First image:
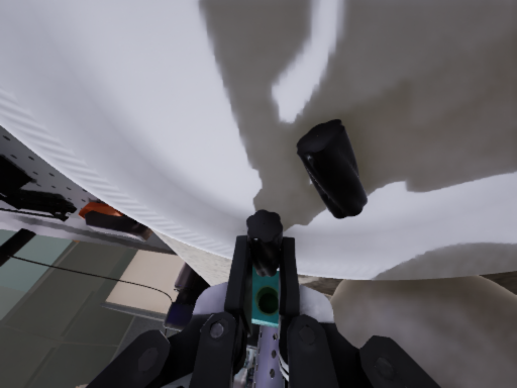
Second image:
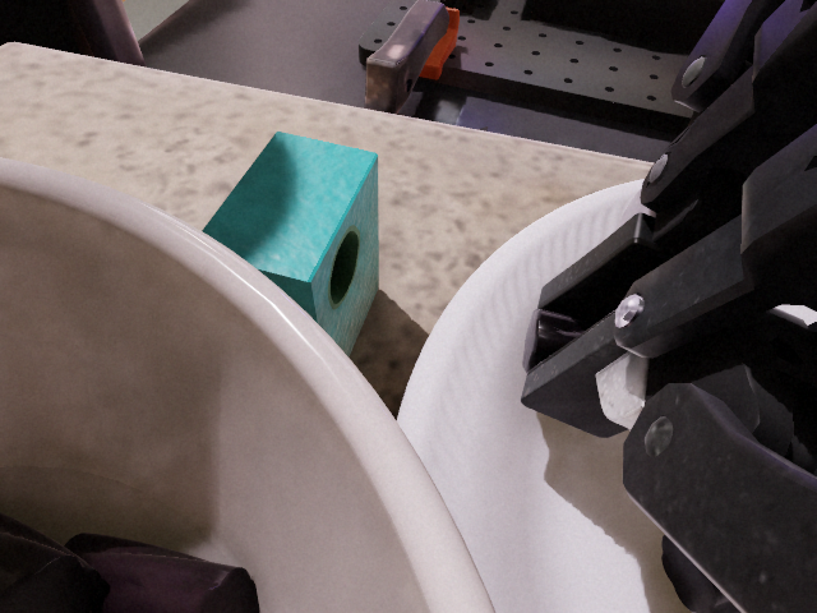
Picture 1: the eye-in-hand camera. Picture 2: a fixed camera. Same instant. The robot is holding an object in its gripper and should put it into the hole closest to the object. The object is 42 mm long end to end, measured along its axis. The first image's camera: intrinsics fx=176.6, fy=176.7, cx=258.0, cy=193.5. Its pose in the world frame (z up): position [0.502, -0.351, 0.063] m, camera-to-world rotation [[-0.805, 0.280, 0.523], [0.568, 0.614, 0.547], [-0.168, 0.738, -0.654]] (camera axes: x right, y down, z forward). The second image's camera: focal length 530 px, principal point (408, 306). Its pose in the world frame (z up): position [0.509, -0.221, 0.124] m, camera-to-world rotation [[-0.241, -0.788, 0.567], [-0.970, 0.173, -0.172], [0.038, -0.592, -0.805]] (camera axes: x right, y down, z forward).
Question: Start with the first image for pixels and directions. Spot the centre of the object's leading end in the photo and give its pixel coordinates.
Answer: (266, 264)
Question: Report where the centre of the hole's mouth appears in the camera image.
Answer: (268, 299)
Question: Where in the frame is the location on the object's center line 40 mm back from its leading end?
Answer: (262, 225)
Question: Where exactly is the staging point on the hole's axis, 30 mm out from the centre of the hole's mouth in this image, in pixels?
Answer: (266, 288)
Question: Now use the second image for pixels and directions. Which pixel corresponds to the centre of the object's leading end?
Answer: (526, 338)
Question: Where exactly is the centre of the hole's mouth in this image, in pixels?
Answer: (344, 267)
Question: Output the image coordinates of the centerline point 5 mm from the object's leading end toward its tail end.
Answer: (548, 344)
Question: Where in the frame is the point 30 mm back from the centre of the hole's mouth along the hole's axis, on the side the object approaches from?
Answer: (477, 301)
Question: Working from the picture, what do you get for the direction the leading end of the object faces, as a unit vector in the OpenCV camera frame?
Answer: [-0.96, -0.27, 0.12]
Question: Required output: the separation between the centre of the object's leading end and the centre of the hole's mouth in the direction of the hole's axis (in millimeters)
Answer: 42.6 mm
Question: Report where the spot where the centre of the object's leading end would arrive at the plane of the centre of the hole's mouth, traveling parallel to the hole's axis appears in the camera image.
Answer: (348, 292)
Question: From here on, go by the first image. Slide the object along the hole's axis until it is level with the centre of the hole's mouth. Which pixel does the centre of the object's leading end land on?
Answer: (269, 285)
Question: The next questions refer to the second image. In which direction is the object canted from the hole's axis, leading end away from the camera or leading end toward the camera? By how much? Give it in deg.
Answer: Toward, 1°
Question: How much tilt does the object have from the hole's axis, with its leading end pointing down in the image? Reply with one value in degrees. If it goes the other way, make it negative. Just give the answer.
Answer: -1
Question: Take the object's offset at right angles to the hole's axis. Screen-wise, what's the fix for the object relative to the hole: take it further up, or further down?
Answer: Take it further up on the screen.
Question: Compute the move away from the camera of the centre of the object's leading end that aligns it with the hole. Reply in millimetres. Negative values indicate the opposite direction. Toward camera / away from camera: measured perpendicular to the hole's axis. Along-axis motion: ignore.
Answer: -8.2
